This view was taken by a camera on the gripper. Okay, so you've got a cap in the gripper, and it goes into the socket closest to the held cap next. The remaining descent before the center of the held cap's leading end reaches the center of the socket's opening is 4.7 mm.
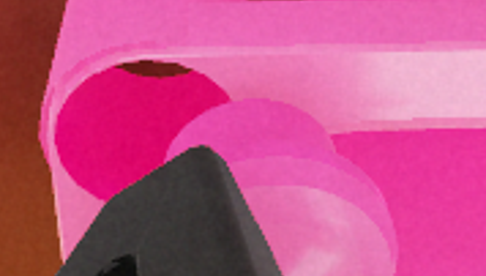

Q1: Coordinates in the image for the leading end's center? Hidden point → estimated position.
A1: (250, 173)
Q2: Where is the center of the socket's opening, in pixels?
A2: (149, 138)
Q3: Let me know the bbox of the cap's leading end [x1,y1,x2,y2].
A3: [162, 98, 337, 242]
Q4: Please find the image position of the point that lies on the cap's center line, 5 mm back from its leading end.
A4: (254, 198)
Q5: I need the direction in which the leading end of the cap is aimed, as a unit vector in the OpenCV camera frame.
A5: [-0.13, -0.43, 0.89]
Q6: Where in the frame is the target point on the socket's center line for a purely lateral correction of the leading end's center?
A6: (147, 162)
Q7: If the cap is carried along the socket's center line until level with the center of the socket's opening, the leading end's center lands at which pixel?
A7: (248, 149)
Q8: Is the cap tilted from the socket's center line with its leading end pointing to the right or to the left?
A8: left
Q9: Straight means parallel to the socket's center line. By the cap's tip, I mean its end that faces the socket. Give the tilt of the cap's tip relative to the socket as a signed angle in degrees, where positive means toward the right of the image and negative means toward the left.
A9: -3°
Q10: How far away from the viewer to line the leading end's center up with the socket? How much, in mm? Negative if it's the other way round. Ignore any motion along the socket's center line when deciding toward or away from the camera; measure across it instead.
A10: -2.0
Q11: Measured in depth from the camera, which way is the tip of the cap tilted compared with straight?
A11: Away from the camera
